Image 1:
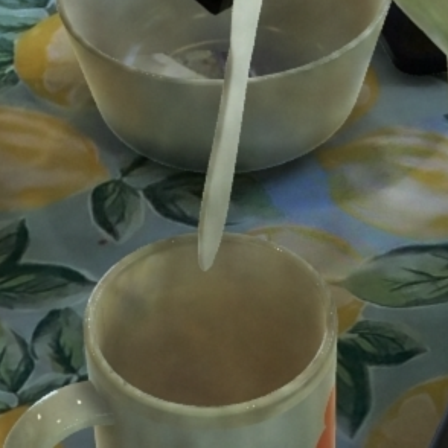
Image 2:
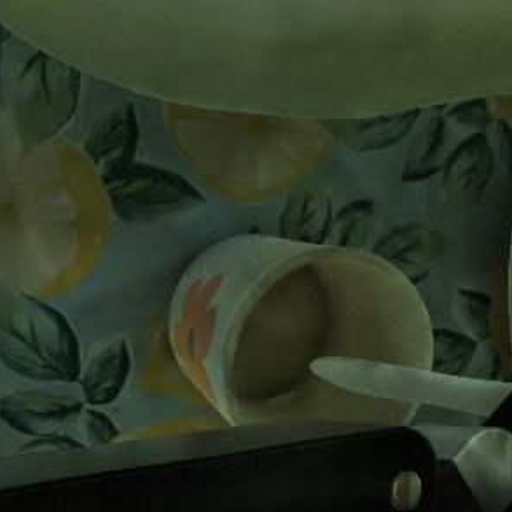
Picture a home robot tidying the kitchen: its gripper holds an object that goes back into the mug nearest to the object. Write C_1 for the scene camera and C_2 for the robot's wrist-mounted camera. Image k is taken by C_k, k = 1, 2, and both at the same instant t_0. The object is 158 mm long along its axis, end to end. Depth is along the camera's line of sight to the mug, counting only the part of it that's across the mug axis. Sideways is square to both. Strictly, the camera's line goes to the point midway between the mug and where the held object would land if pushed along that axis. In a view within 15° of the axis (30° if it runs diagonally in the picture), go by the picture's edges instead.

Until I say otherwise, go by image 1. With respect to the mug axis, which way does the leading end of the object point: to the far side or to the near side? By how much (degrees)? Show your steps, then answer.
Leading end at (205, 269)
50 mm back along its center line: (224, 156)
If it were straight, that would be at (199, 153)
The difference has a component of 2.1 px to the near side
At about 2.07 px/mm, that's 2.1 / 2.07 = 1.0 mm
Its back end leans asin(1.0 / 50) = 1° that way, so its leading end points to the far side
So: 1° to the far side
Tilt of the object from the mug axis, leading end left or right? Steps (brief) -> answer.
Leading end at (205, 269)
50 mm back along its center line: (224, 156)
If it were straight, that would be at (199, 153)
The difference has a component of 24.3 px right
At about 3.19 px/mm, that's 24.3 / 3.19 = 7.6 mm
Its back end leans asin(7.6 / 50) = 9° that way, so its leading end points left
So: Left
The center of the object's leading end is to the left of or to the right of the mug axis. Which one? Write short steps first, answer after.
Leading end at (205, 269), mug at (210, 318)
Gap along the axis ≈ 9.7 mm
Pushed straight in, it lands at (205, 291)
Its miss has a component of 3.3 px left
Scale that way ≈ 3.04 px/mm
Offset = 3.3 / 3.04 = 1.1 mm
So: Left
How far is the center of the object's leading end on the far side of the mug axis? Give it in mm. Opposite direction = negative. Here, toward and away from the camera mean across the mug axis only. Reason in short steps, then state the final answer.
Image 1: leading end at (205, 269), mug at (210, 318)
Image 2: leading end at (312, 367), mug at (334, 364)
Let g be the gap along the axis, d the offset away from image 1's camera, and s the offset to the right in image 1
s ≈ -1.1 mm
In image 1 it looks 16.0 mm out along the axis: 0.71 g + 0.71 d = 16.0
In image 2 it looks -6.2 mm out along the axis: 0.46 g - 0.86 d - 0.23 s = -6.2
Solving: g = 9.8 mm, d = 12.7 mm
So: 12.7
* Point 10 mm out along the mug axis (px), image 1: (209, 296)
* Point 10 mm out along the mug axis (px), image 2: (346, 370)
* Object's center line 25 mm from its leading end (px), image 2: (347, 373)
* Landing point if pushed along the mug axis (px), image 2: (301, 361)
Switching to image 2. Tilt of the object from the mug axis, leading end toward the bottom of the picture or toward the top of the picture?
Down
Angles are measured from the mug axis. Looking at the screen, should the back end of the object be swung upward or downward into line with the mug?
downward
